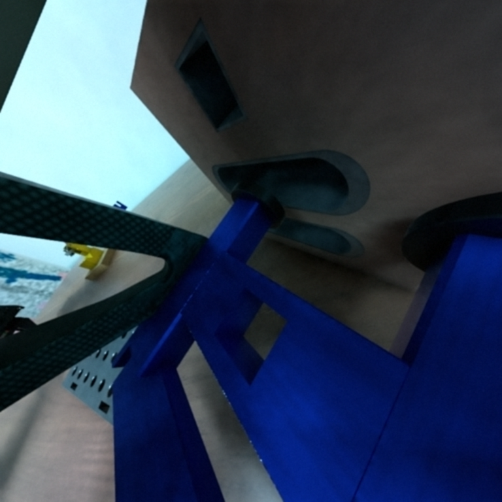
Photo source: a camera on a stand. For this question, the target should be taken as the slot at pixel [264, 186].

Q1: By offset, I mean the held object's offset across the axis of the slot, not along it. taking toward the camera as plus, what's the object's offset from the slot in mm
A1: +33.9 mm
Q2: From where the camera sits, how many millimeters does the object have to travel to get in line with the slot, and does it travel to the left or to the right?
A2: 24.1 mm, to the left
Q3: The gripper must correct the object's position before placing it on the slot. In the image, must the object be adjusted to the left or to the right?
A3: To the left
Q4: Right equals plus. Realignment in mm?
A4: -24.1 mm
